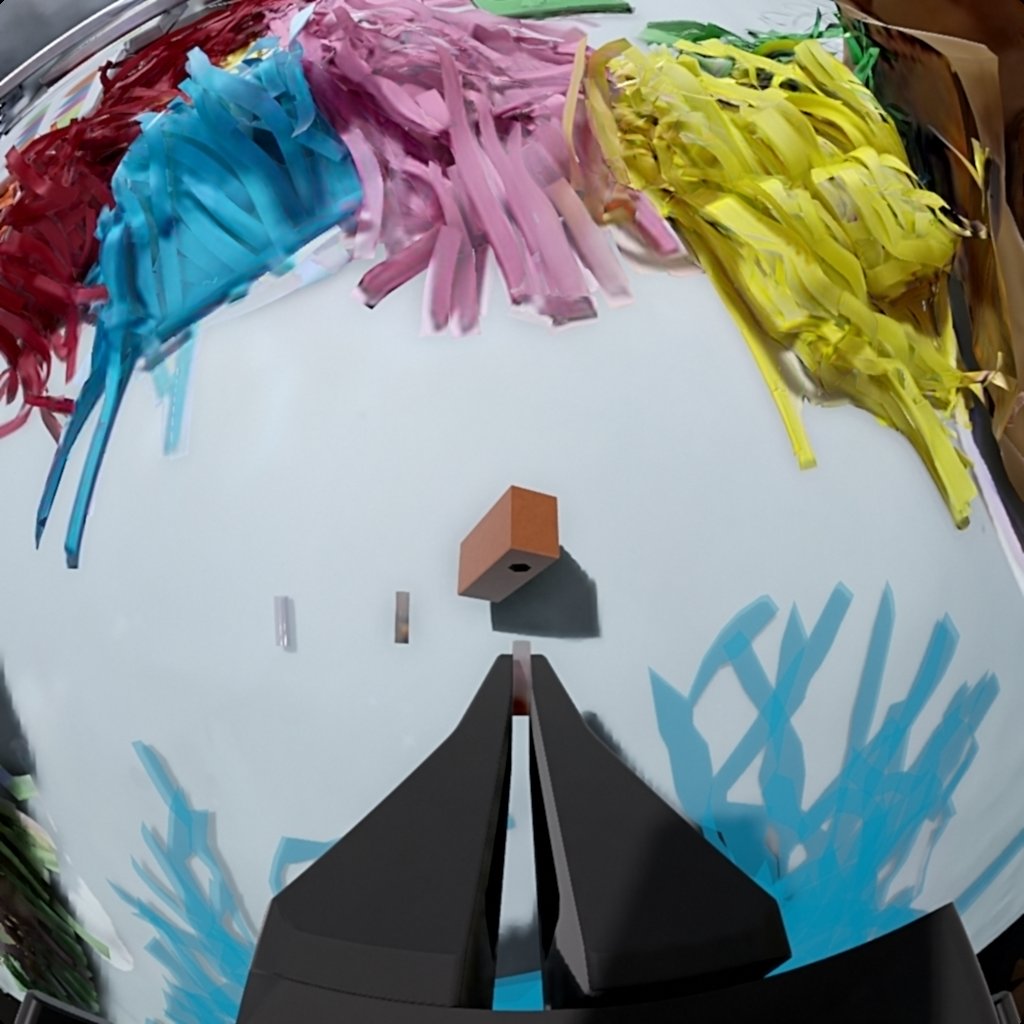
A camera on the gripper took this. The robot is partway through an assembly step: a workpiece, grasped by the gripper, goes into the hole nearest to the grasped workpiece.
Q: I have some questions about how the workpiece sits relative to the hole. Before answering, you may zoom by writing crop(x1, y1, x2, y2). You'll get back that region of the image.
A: crop(360, 520, 630, 790)
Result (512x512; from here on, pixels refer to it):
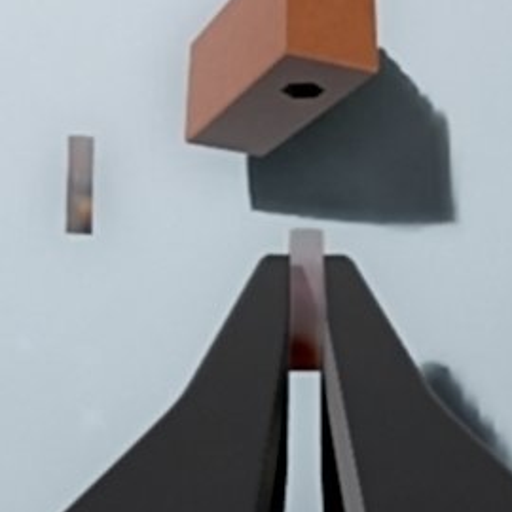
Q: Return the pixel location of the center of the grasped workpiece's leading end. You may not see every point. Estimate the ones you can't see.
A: (306, 230)
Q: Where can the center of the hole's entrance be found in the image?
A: (302, 90)
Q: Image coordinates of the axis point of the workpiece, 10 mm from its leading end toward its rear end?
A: (305, 314)
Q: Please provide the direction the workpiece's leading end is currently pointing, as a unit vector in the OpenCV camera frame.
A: [0.01, -0.92, 0.40]
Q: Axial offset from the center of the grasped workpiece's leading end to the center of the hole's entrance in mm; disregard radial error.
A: 17 mm
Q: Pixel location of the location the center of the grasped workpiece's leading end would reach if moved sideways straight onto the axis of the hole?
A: (302, 225)
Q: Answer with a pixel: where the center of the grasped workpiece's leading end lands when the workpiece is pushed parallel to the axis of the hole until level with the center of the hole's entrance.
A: (306, 98)
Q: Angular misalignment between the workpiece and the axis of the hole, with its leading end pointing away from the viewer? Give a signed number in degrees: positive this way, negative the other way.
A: -6
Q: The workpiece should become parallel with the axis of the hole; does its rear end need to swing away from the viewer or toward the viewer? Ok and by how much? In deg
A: Toward, 6 deg
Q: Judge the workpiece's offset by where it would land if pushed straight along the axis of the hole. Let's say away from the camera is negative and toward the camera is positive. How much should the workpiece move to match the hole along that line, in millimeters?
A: +2 mm
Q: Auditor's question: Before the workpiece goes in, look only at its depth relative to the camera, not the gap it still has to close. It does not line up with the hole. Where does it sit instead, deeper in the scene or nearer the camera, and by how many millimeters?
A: Deeper in the scene, 2 mm
